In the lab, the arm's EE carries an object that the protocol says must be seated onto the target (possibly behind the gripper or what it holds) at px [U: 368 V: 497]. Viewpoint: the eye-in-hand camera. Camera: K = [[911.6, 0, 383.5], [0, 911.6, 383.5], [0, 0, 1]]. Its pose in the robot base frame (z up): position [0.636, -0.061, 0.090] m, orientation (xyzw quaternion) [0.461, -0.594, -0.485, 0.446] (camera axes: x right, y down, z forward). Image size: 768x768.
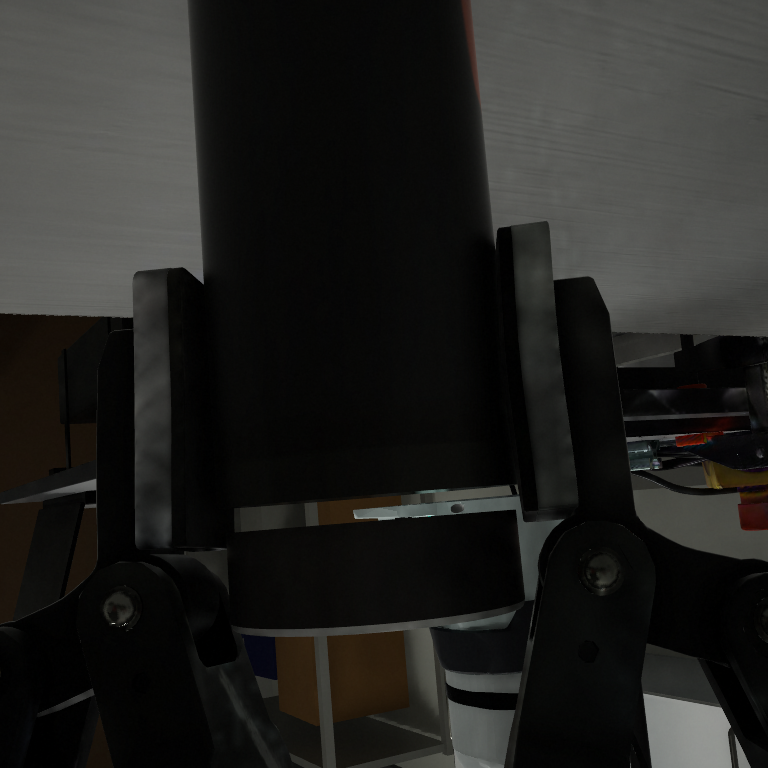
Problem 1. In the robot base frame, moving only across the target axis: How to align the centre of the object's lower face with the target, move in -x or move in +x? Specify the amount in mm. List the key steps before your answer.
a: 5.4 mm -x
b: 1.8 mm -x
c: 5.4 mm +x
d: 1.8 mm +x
Move right ≈ -0.2 mm, along [-0.19, -0.98, 0.00]
Move away from the camera ≈ -5.5 mm, along [-0.98, 0.19, 0.00]
x: -0.2 × -0.19 + -5.5 × -0.98 = 5.4 mm
Answer: c

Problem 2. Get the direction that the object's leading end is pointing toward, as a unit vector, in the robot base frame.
[-0.02, 0.00, -1.00]

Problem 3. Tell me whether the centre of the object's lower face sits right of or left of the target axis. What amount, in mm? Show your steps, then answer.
Leading end at (371, 521), target at (368, 497)
Gap along the axis ≈ 3.3 mm
Pushed straight on, it lands at (369, 497)
Its miss has a component of 1.4 px right
Scale that way ≈ 7.25 px/mm
Offset = 1.4 / 7.25 = 0.2 mm
Answer: 0.2 mm right

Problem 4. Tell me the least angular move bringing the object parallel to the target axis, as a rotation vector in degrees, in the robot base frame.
[0, -1, 0]

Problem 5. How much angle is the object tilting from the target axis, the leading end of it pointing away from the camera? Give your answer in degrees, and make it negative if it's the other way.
1

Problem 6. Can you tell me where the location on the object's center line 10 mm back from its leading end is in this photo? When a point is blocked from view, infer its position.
(377, 593)

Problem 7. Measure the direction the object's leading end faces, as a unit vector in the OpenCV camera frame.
[-0.08, -0.99, 0.15]

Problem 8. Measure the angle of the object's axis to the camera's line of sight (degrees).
90

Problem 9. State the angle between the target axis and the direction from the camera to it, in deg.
89

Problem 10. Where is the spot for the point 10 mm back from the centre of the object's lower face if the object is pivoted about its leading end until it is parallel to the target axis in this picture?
(377, 593)
